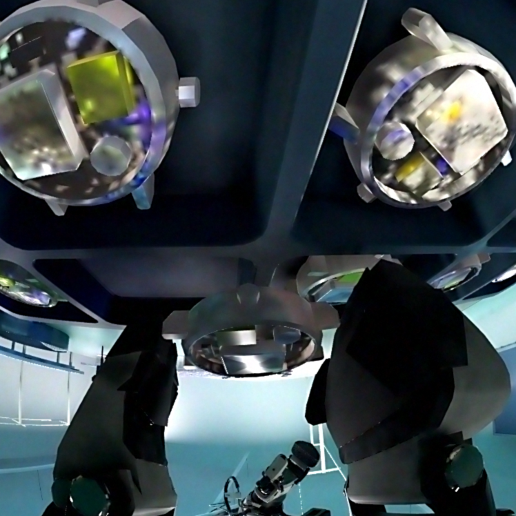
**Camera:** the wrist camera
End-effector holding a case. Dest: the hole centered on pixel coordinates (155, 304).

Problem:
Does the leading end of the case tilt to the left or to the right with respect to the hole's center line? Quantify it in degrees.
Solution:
Right, 4 degrees

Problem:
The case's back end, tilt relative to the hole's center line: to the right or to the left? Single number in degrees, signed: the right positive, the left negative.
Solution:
-4

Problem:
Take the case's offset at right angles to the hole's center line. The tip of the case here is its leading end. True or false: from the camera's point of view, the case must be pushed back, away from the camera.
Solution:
True

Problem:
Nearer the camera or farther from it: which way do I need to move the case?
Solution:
Farther from it.

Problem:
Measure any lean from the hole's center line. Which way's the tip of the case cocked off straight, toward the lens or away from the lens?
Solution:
Away

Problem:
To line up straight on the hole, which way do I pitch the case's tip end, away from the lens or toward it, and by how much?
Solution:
Toward the lens, 17°

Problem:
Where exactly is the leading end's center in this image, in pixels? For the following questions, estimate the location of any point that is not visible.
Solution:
(251, 324)

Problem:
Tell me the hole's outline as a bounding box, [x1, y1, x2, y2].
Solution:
[25, 257, 258, 325]

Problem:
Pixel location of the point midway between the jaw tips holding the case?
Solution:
(250, 315)

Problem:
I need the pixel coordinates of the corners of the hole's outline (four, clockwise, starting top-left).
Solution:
(25, 259), (258, 257), (242, 325), (111, 324)

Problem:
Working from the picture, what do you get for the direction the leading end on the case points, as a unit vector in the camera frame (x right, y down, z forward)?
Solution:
[-0.06, -0.69, 0.72]

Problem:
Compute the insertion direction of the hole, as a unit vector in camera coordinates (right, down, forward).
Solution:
[-0.07, -0.87, 0.48]

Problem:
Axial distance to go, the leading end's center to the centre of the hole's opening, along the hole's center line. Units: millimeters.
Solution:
9.4 mm

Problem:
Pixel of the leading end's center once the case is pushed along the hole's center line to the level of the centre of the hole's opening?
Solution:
(249, 293)

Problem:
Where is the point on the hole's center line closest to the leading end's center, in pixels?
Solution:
(153, 331)

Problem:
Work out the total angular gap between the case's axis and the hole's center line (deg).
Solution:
17 degrees
